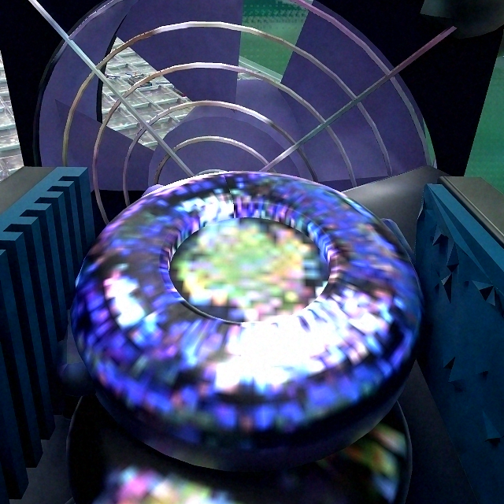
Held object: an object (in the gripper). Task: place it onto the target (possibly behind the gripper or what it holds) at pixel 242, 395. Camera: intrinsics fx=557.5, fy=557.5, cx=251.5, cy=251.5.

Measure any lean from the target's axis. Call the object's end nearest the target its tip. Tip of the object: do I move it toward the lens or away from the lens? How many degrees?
Toward the lens, 11°

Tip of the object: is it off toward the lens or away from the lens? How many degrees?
Away from the lens, 11°

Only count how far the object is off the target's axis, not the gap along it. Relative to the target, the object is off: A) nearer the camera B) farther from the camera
B
